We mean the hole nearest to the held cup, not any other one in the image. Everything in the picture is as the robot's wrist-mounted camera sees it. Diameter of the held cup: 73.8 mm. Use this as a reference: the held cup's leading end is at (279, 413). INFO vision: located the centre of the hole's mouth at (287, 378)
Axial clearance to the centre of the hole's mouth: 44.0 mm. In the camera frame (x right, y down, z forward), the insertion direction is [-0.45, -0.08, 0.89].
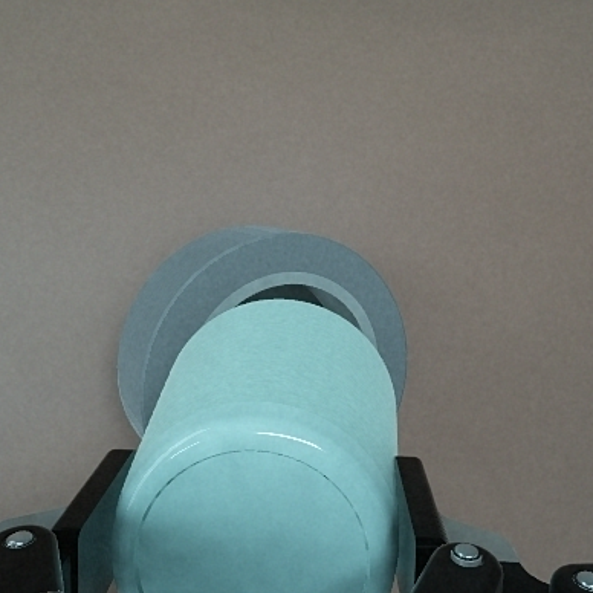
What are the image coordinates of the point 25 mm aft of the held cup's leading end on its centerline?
(273, 446)

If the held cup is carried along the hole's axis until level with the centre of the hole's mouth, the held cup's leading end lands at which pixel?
(231, 376)

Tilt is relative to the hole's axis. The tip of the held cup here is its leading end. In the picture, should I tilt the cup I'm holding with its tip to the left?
Yes

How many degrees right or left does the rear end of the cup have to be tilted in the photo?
28° right.

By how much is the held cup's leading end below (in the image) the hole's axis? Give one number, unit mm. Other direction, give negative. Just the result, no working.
-4.1

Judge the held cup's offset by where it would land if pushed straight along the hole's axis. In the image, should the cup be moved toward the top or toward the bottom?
Bottom

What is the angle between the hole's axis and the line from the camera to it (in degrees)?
30 degrees

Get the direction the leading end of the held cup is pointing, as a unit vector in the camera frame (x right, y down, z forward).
[0.02, -0.09, 1.00]

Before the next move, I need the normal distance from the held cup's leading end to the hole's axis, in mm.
23.4 mm
